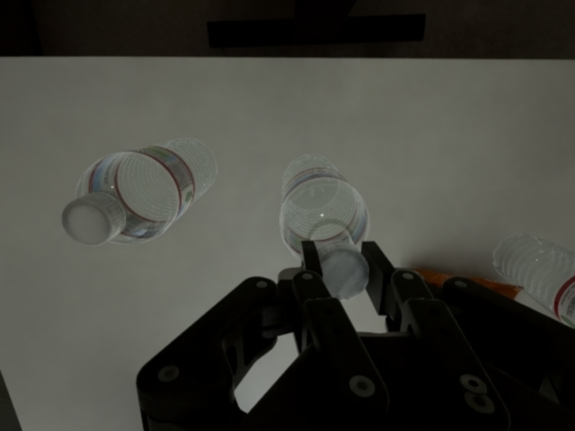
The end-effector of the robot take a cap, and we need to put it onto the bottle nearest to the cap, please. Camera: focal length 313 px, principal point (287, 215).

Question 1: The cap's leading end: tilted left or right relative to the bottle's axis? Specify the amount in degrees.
left, 3.9°
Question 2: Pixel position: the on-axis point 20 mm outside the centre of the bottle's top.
(335, 256)
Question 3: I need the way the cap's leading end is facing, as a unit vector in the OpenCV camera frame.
[-0.02, -0.17, 0.99]
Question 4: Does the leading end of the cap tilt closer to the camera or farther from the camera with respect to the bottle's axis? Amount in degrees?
farther, 7.7°
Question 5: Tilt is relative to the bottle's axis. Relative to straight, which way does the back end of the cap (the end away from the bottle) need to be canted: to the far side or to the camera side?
Far side
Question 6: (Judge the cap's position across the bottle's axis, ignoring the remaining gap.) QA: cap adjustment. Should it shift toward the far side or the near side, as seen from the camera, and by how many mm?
Near side, 3.2 mm
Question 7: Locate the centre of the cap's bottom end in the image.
(337, 265)
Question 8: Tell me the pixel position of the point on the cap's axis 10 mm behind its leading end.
(340, 272)
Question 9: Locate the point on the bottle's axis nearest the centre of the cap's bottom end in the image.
(336, 260)
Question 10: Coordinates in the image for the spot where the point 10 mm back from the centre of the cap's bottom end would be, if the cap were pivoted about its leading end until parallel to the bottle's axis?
(340, 275)
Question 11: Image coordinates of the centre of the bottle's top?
(330, 242)
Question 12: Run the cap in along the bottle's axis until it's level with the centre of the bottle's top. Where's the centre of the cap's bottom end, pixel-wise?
(331, 247)
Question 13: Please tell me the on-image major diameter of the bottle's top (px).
49 px
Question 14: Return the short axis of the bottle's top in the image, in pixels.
44 px
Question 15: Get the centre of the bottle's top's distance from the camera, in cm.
19.4 cm
